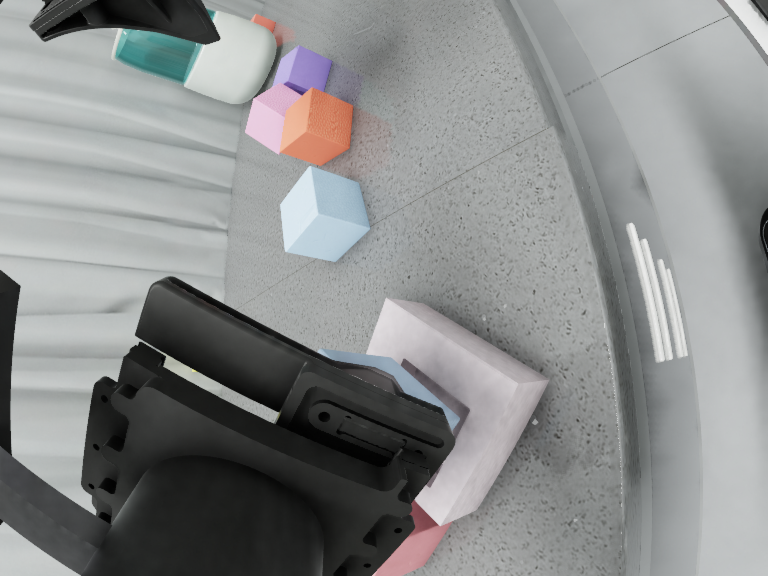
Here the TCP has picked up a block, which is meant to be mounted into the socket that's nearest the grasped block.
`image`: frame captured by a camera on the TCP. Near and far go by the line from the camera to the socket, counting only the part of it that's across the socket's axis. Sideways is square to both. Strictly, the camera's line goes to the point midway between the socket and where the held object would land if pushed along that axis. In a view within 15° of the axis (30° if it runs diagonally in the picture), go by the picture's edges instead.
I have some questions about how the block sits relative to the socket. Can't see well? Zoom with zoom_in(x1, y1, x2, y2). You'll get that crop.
zoom_in(300, 310, 520, 530)
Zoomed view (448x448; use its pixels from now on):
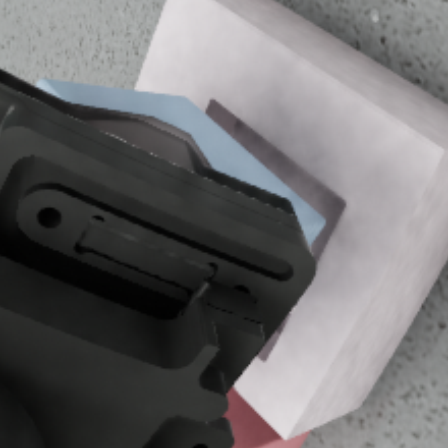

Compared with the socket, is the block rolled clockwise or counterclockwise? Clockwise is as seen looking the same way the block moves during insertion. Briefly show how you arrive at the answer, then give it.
Across its leading end, its midline runs from [140, 171] to [271, 302]
Matched to the socket, that would run from [136, 179] to [276, 294]
So it's rolled about 5° clockwise
=> clockwise

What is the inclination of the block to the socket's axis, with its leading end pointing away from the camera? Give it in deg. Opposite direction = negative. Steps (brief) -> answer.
Leading end at [201, 234]
10 mm back along its center line: [179, 236]
If it were straight, that would be at [174, 238]
The difference has a component of 4.5 px towards the camera
At about 2.48 px/mm, that's 4.5 / 2.48 = 1.8 mm
Its back end leans asin(1.8 / 10) = 10° that way, so its leading end points away from the camera
=> 10

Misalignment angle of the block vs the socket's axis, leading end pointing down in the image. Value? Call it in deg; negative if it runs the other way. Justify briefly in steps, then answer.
Leading end at [201, 234]
10 mm back along its center line: [179, 236]
If it were straight, that would be at [174, 238]
The difference has a component of 0.7 px up in the image
At about 3.71 px/mm, that's 0.7 / 3.71 = 0.2 mm
Its back end leans asin(0.2 / 10) = 1° that way, so its leading end points down in the image
=> 1

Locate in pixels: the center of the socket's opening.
[237, 229]

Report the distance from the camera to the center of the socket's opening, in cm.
23.4 cm

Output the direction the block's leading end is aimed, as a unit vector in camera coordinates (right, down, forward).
[0.63, 0.21, 0.75]

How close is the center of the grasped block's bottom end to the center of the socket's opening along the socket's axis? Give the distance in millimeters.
14.1 mm

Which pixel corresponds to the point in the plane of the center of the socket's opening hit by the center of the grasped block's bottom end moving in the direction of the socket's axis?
[237, 229]

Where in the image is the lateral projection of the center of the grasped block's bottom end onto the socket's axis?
[201, 234]
